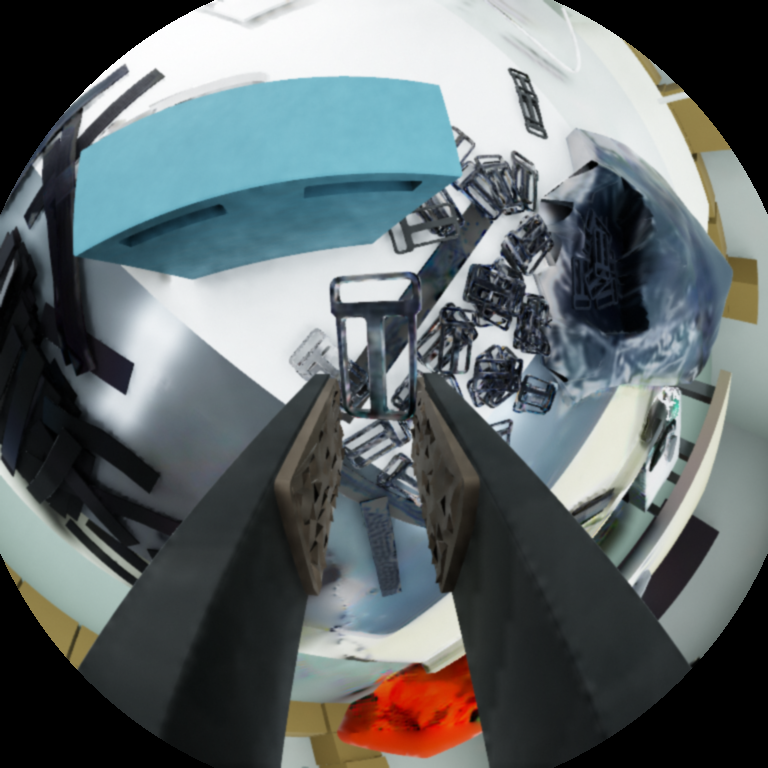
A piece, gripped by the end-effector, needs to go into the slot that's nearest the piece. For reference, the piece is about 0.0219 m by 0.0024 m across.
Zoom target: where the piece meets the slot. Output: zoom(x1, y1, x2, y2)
zoom(150, 130, 560, 540)
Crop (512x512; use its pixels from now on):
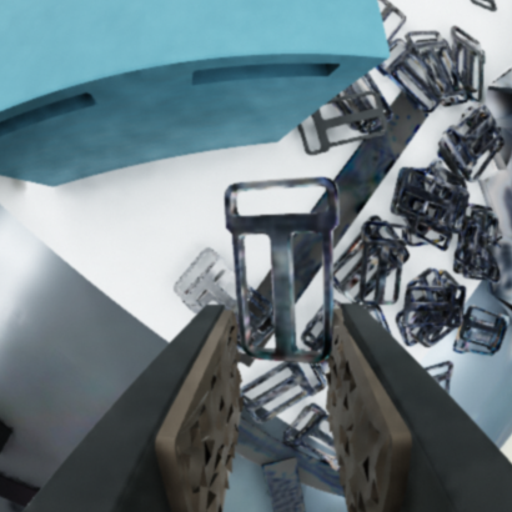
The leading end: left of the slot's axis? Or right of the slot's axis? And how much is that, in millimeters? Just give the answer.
Left, 0.8 mm
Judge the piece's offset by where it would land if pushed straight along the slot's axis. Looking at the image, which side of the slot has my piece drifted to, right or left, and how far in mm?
Left, 0.8 mm
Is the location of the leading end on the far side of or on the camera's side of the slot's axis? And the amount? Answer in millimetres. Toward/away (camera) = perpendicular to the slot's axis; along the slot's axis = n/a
Far side, 3.2 mm
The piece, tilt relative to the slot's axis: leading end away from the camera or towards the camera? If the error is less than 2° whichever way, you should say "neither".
neither
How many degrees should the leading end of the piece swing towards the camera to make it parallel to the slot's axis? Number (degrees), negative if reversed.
+1
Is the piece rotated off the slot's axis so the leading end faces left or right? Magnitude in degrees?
Right, 6°
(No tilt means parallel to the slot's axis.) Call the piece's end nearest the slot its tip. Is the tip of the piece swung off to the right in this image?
Yes.
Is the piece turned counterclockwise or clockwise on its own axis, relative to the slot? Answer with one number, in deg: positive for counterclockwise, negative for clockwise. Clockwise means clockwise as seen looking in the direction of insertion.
+31
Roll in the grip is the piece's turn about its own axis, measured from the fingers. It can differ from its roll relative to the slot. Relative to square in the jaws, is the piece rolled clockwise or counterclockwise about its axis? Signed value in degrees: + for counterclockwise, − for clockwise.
+16
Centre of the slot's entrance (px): (266, 71)
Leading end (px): (278, 179)
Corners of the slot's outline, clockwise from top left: (192, 70), (341, 63), (327, 76), (191, 85)
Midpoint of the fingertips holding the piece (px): (283, 363)
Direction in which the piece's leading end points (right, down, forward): [-0.04, -0.95, -0.29]
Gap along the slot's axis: 20.5 mm
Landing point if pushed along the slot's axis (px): (263, 77)
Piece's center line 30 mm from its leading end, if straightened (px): (300, 331)
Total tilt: 6°
